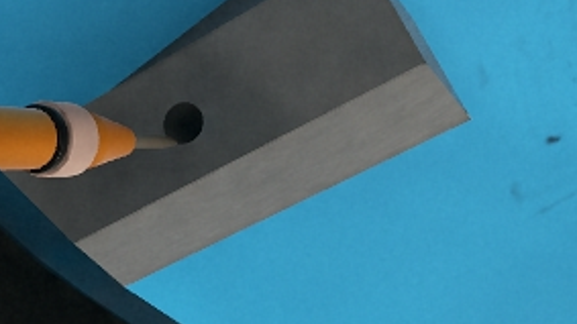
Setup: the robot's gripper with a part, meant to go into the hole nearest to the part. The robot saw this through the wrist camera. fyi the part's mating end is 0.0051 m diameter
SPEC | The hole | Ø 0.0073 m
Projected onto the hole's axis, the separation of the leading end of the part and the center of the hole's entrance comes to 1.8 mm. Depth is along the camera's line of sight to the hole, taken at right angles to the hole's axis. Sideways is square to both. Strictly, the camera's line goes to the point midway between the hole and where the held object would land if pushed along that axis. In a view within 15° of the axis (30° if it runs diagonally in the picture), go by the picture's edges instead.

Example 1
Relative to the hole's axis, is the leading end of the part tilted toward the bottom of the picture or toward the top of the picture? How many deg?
10 degrees up

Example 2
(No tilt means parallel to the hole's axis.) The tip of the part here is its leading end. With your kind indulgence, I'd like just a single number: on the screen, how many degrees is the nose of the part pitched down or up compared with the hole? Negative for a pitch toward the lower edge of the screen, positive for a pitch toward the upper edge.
+10°

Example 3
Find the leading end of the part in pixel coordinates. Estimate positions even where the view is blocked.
(175, 142)

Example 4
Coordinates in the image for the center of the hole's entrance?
(183, 123)

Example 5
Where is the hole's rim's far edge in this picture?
(165, 114)

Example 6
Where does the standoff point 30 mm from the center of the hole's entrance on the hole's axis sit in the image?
(101, 82)

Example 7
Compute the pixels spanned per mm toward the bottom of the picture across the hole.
5.8

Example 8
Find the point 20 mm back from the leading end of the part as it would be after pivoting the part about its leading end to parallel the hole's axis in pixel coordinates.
(122, 118)

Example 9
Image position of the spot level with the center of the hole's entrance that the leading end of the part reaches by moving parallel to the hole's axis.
(179, 144)
